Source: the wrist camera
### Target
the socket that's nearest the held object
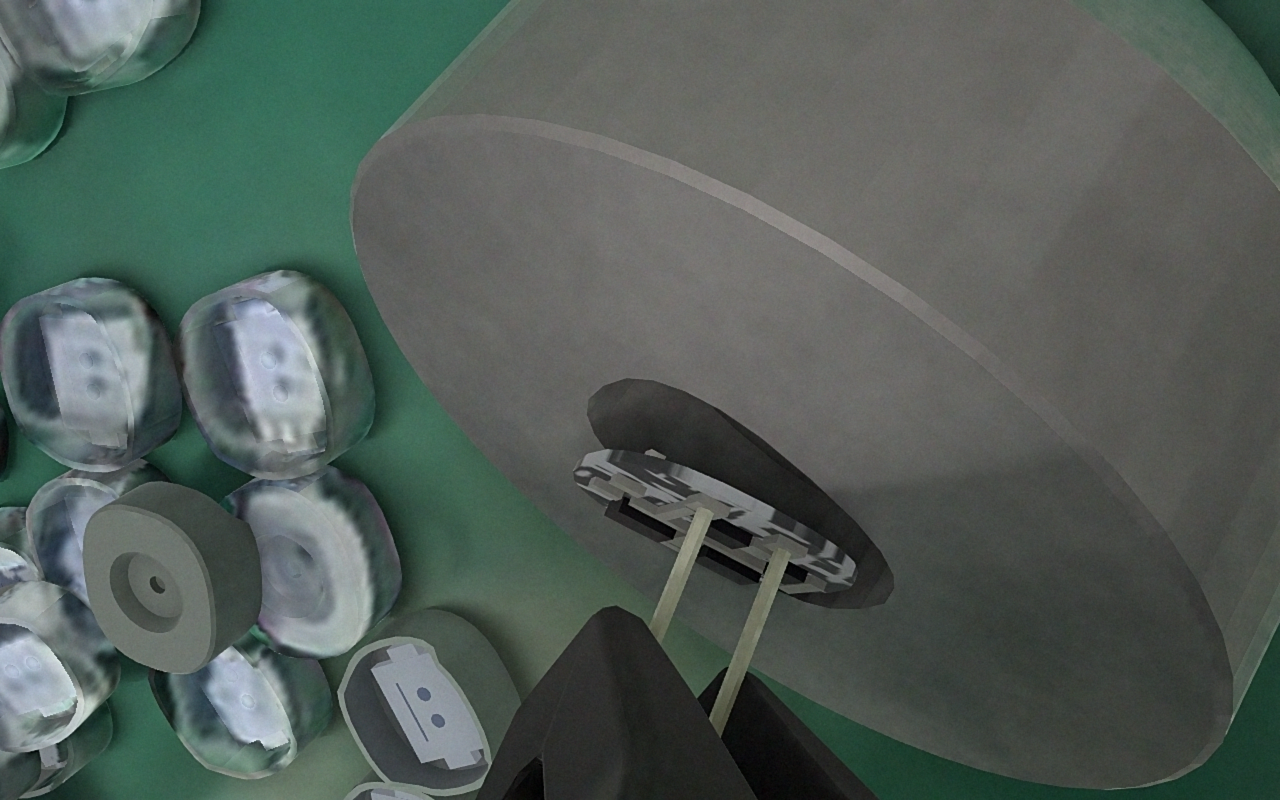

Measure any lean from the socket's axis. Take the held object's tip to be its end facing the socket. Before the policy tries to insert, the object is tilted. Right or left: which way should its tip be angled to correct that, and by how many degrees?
Right, 12 degrees

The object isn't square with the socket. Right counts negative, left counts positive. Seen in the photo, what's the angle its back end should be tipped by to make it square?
12°

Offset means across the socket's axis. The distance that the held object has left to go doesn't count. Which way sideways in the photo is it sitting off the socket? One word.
left

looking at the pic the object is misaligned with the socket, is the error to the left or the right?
to the left

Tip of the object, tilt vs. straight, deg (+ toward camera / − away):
5°

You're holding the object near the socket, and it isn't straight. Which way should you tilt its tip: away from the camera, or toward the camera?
away

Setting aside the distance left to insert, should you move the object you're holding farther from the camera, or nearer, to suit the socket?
Farther
